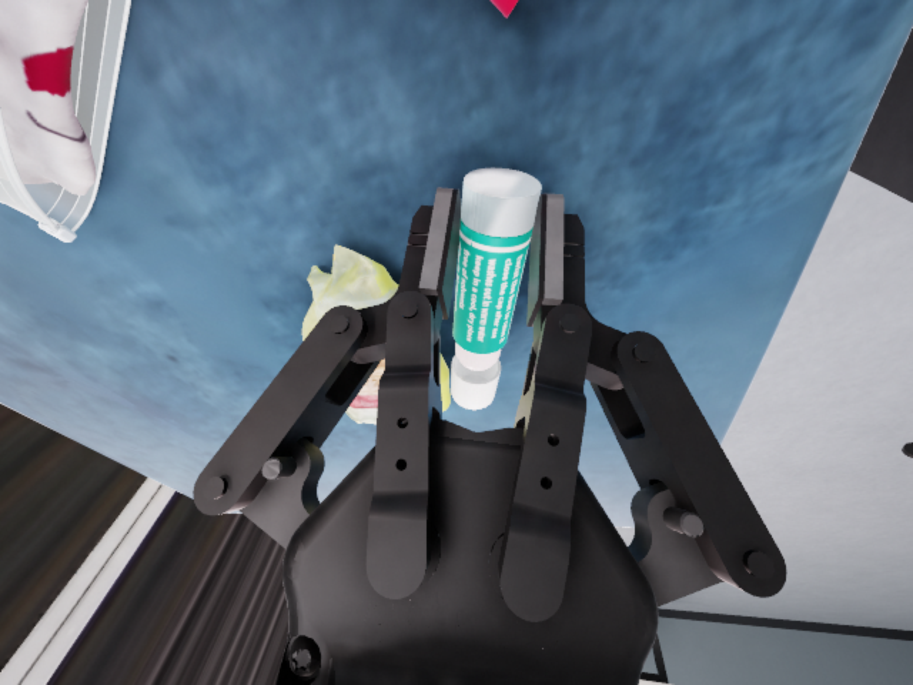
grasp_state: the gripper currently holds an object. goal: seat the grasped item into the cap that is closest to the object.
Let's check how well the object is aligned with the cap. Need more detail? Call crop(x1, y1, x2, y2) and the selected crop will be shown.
crop(340, 180, 590, 430)
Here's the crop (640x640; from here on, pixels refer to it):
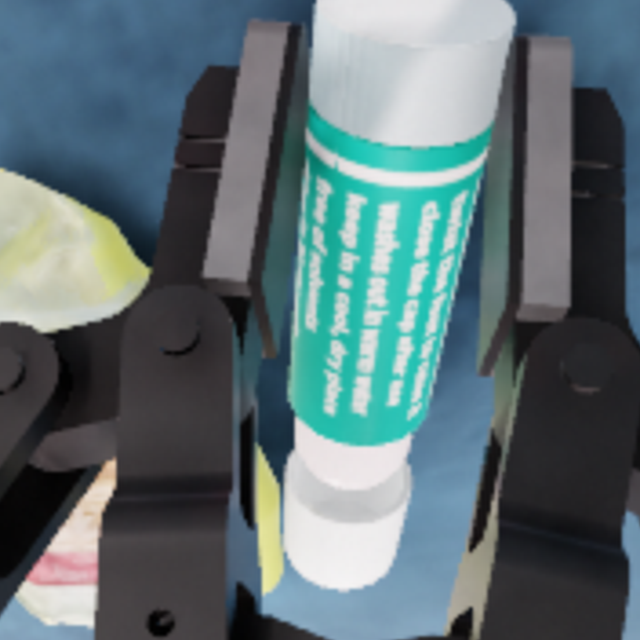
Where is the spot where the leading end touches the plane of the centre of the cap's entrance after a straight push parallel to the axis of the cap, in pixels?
(346, 480)
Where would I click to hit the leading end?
(349, 453)
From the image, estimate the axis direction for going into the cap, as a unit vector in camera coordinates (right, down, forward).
[-0.04, 0.70, 0.71]
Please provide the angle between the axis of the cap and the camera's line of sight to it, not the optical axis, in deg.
41
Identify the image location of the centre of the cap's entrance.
(349, 473)
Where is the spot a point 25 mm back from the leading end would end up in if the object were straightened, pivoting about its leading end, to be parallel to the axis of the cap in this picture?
(362, 359)
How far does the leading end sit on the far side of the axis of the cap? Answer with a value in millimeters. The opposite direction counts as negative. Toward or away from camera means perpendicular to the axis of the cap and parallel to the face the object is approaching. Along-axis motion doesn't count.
-1.9
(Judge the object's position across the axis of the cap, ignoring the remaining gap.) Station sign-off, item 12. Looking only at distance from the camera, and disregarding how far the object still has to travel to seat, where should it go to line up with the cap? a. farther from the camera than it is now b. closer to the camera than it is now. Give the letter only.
a
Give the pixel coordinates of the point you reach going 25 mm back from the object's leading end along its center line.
(363, 360)
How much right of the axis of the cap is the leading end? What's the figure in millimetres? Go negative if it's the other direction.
-0.4
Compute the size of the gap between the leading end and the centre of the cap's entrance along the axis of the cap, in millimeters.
8.2
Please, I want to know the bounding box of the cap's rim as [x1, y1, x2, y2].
[294, 433, 403, 517]
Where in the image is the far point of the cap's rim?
(354, 433)
